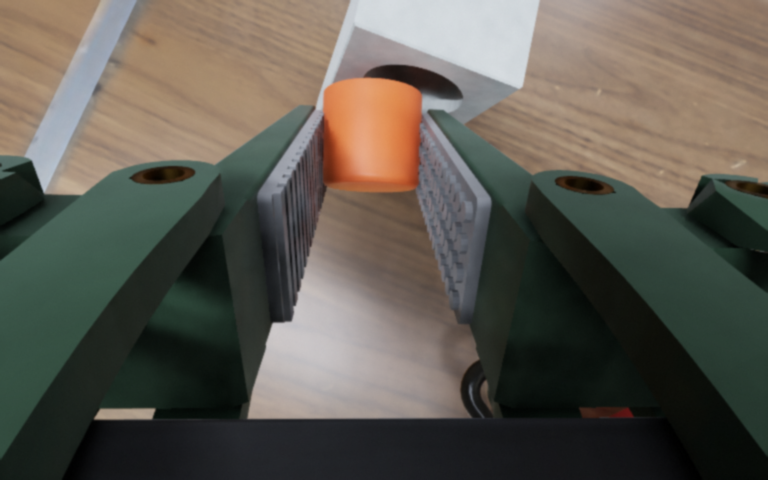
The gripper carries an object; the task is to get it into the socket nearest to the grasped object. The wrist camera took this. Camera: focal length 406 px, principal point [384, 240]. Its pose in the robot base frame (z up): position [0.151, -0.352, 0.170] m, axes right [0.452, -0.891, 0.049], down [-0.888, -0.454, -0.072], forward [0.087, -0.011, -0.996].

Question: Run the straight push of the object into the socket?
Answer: No. Tilt the object's tail end 11° left and 5° closer to the camera, pivoting on its leading end. Move the object 10.4 mm right and 1.9 mm closer to the camera. Then push it straight in.
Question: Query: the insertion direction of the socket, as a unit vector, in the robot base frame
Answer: [0.97, 0.25, 0.00]
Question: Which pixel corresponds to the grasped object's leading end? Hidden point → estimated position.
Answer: [373, 96]
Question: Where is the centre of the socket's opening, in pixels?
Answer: [412, 92]
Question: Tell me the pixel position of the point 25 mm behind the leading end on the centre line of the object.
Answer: [370, 186]
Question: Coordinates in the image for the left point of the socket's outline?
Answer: [362, 80]
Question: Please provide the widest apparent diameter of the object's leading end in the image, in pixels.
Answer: 98 px
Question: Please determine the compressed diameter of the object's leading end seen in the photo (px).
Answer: 34 px
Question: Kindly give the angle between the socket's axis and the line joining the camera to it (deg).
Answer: 65°
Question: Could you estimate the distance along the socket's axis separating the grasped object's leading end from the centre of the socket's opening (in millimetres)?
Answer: 3.0 mm
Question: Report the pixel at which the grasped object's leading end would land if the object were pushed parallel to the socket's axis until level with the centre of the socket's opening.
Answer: [375, 86]
